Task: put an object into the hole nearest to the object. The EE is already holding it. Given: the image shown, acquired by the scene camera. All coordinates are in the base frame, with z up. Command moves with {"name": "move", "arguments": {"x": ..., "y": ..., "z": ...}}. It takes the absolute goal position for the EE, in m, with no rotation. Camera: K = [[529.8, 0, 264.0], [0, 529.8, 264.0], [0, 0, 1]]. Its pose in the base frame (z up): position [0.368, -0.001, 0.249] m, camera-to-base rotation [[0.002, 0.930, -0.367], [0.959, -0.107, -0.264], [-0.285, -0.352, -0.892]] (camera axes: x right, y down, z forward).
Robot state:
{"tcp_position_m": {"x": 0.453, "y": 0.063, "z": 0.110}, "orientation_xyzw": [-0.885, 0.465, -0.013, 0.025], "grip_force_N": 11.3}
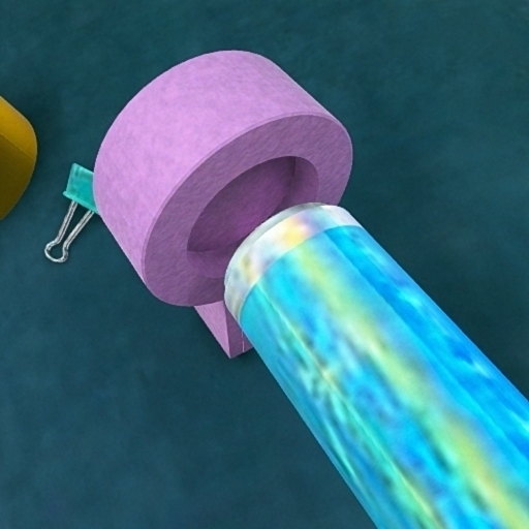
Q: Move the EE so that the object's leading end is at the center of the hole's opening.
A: {"name": "move", "arguments": {"x": 0.441, "y": 0.055, "z": 0.110}}

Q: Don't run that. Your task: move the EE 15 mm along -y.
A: {"name": "move", "arguments": {"x": 0.453, "y": 0.048, "z": 0.110}}
